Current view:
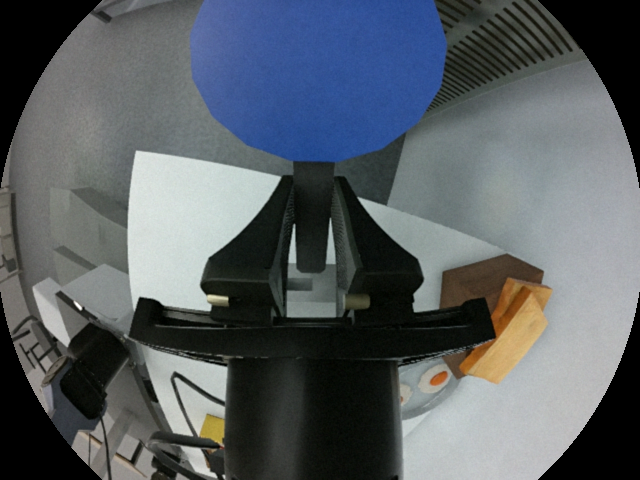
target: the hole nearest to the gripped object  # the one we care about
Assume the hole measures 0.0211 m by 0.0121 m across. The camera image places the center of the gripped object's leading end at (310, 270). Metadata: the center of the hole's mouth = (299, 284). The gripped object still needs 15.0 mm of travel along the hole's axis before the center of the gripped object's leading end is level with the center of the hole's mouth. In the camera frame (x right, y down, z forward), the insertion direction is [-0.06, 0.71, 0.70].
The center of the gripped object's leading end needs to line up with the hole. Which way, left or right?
left

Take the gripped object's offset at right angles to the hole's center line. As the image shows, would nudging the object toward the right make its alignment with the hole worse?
Yes
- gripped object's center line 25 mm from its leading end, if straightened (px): (312, 247)
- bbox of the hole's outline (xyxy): [285, 277, 313, 291]

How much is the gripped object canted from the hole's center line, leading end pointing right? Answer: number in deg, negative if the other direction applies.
1

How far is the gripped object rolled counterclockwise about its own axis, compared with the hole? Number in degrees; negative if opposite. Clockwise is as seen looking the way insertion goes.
0

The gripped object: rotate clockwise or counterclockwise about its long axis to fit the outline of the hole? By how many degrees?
0°

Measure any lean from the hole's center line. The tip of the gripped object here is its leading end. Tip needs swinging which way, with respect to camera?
Away from the camera.

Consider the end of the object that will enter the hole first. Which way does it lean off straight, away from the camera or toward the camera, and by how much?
Toward the camera, 4°

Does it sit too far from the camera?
Yes.
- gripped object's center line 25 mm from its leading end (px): (311, 245)
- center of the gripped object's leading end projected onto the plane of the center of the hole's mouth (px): (310, 282)
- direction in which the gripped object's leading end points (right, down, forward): [-0.04, 0.75, 0.66]
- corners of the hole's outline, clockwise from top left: (286, 277), (313, 278), (313, 291), (285, 290)
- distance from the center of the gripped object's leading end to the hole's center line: 9 mm
